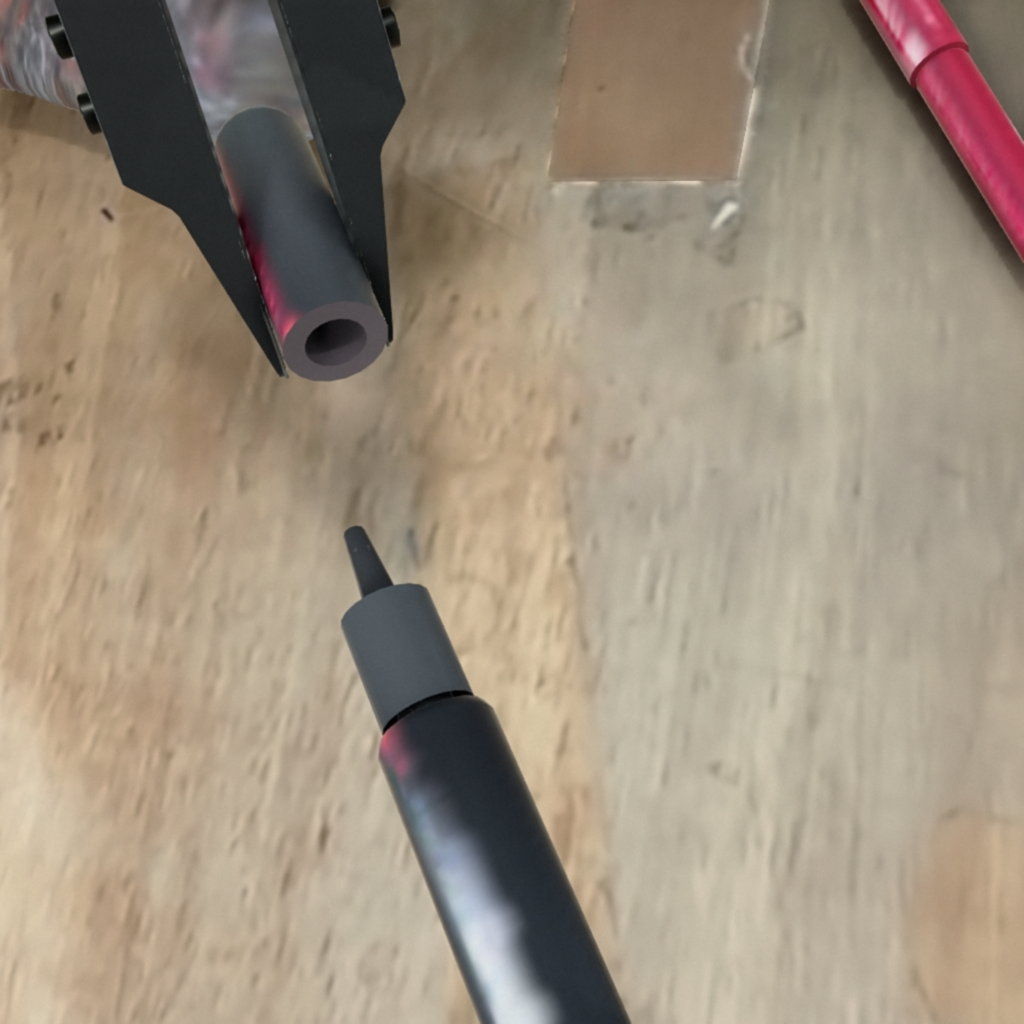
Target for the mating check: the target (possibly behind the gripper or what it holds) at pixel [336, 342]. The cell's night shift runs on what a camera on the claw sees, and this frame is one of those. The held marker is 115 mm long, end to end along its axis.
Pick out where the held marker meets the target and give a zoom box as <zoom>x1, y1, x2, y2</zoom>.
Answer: <zoom>0, 240, 610, 850</zoom>
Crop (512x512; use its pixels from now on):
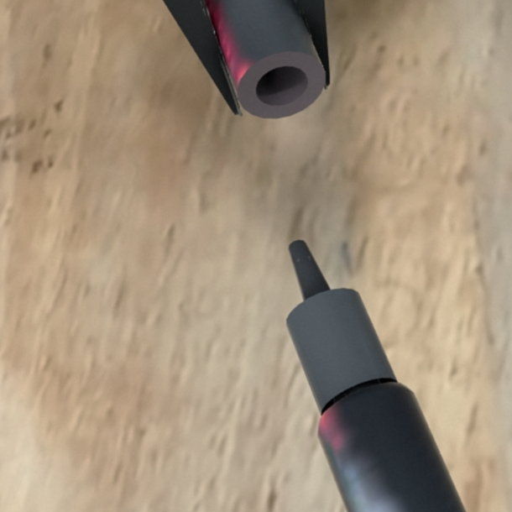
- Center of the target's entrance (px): x=282, y=86
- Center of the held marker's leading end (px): x=296, y=244
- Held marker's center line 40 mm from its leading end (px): x=394, y=482
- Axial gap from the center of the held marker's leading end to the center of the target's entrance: 29.7 mm
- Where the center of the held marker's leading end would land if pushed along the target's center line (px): x=248, y=108

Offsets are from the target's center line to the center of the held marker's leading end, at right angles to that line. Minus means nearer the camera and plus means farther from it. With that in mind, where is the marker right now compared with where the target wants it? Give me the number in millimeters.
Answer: +2.6 mm

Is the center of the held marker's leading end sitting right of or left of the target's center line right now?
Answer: Left

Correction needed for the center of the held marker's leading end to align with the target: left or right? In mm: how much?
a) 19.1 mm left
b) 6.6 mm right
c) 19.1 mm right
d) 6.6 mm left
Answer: b

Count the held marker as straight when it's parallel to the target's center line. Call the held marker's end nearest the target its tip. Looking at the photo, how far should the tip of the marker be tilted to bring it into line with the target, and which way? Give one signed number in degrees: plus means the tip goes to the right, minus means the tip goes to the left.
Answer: 2°

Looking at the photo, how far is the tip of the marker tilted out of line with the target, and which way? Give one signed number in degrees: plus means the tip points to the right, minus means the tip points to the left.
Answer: -2°

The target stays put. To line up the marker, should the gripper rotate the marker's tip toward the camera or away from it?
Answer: Rotate the tip 4° away from the camera.
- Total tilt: 5°
